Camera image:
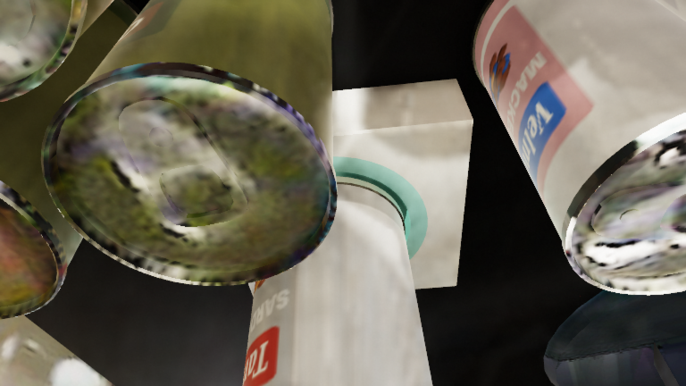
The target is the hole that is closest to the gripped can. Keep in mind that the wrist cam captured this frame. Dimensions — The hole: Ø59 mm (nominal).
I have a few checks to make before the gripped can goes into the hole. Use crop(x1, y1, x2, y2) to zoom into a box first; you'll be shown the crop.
crop(140, 16, 510, 386)
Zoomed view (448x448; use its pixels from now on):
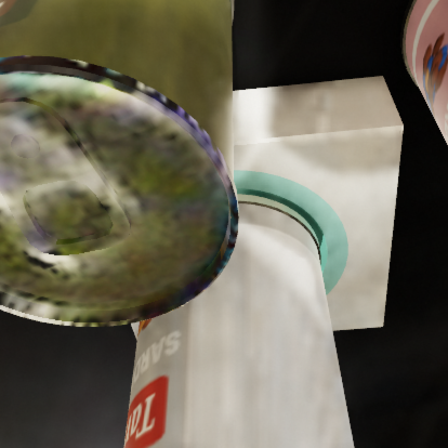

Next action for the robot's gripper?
Shift the gripped can 5.5 mm away from the viewer. Then push it straight in.
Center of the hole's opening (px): (234, 260)
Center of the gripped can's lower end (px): (233, 260)
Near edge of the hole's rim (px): (234, 188)
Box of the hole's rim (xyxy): [141, 188, 327, 317]
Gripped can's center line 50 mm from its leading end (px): (237, 411)
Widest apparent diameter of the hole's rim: 186 px
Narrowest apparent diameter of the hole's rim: 129 px
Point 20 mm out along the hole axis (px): (235, 309)
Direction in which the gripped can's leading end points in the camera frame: [-0.04, -0.67, 0.74]
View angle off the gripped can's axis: 47 degrees
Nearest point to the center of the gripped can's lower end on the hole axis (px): (235, 272)
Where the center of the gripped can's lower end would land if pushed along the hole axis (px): (233, 248)
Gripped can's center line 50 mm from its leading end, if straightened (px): (234, 411)
